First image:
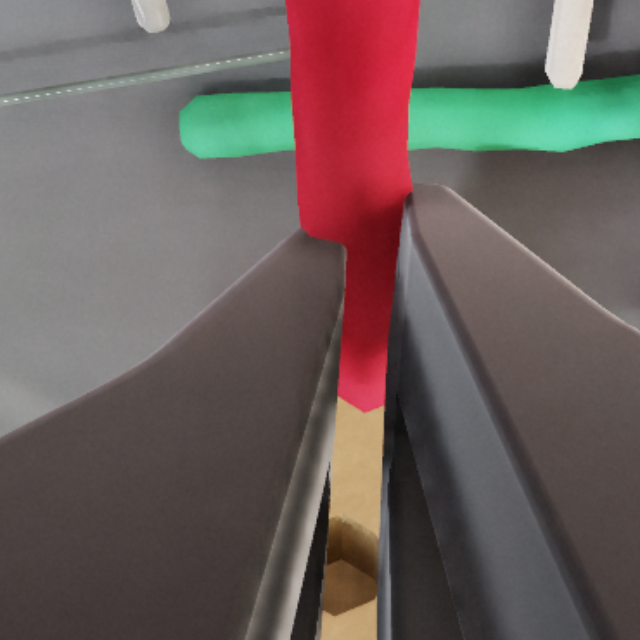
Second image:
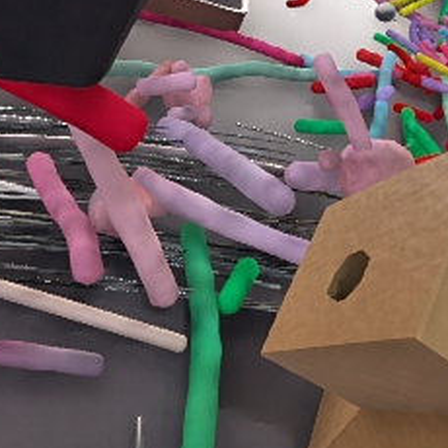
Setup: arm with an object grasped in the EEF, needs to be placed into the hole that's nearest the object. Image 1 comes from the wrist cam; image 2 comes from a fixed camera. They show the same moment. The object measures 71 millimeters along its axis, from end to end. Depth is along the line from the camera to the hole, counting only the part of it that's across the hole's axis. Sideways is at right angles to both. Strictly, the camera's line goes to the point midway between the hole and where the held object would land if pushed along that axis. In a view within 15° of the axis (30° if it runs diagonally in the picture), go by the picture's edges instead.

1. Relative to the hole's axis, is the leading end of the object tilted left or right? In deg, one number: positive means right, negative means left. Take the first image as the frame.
0
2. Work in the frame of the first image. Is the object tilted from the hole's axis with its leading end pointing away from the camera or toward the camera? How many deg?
away, 4°
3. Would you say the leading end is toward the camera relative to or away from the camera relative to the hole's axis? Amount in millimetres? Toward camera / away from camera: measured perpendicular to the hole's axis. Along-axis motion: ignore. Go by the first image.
0 mm
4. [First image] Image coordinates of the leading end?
[367, 382]
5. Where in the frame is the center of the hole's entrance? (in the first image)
[339, 564]
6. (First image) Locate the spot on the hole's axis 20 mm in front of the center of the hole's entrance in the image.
[340, 467]
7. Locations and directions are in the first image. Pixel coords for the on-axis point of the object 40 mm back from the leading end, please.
[375, 50]
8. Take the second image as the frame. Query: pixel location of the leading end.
[142, 139]
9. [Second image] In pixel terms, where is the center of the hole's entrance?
[347, 276]
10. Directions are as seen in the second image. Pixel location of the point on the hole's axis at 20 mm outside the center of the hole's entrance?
[231, 202]
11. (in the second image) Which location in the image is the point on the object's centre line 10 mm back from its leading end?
[80, 99]
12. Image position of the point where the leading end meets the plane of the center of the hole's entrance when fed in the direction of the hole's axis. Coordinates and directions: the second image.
[348, 267]
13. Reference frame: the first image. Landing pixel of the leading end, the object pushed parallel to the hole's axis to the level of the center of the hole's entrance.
[361, 566]
